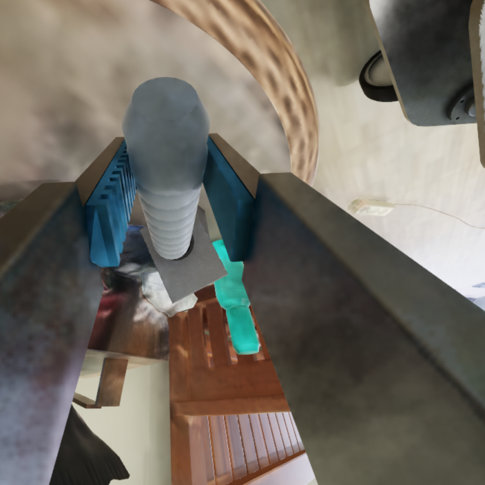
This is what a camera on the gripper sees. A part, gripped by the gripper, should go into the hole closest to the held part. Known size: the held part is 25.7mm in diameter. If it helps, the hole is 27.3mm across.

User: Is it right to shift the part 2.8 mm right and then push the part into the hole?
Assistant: Not yet. Tilt the part's rear end 17° down in the image, pivoting on its leading end. Then make that move, and guide it straight in.
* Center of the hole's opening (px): (175, 241)
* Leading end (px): (171, 241)
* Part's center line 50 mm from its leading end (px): (170, 212)
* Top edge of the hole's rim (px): (175, 222)
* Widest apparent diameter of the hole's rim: 38 px
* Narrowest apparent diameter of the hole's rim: 36 px
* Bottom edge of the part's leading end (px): (171, 259)
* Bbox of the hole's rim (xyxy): [157, 222, 193, 260]
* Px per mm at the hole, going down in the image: 1.4
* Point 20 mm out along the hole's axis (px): (175, 241)
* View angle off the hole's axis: 1°
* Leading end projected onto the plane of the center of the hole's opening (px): (171, 241)
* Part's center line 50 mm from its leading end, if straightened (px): (168, 242)
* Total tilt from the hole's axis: 17°
